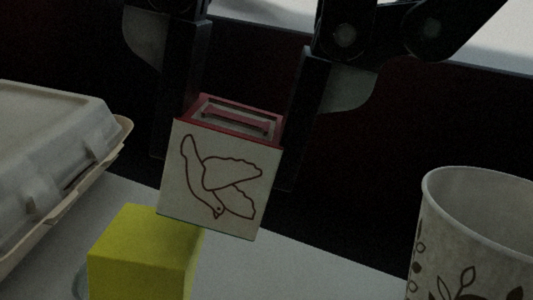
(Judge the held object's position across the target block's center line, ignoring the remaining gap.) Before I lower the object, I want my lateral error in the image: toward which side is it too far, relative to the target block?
The right.
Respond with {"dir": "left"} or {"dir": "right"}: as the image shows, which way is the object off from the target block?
{"dir": "right"}
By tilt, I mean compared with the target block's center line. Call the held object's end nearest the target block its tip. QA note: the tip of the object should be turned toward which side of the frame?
Right
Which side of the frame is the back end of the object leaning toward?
Right
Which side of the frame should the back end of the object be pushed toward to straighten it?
Left
